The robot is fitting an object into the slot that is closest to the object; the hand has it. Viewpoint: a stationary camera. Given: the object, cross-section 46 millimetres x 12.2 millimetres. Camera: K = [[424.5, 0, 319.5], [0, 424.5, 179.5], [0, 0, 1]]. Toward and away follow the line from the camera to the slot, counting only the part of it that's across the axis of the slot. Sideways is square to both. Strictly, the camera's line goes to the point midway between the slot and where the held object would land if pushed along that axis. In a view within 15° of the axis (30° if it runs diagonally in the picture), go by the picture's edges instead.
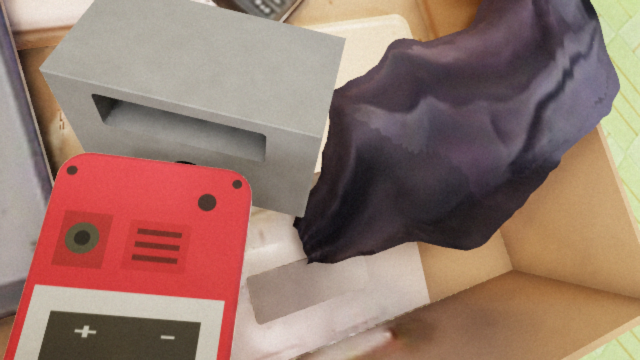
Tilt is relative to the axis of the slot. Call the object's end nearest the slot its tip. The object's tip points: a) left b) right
a

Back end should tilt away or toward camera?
toward

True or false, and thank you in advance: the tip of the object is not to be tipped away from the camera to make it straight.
False

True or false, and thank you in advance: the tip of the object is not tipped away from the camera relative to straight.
True

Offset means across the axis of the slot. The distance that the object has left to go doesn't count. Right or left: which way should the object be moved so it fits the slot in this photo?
left

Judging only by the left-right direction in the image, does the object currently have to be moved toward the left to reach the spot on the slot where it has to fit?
Yes

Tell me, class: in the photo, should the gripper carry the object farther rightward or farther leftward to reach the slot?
It should carry it farther leftward.

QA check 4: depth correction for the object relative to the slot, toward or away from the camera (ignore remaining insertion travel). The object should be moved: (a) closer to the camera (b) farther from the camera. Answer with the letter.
a

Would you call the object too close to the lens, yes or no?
No

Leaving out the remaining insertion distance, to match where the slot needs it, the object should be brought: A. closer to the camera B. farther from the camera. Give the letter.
A
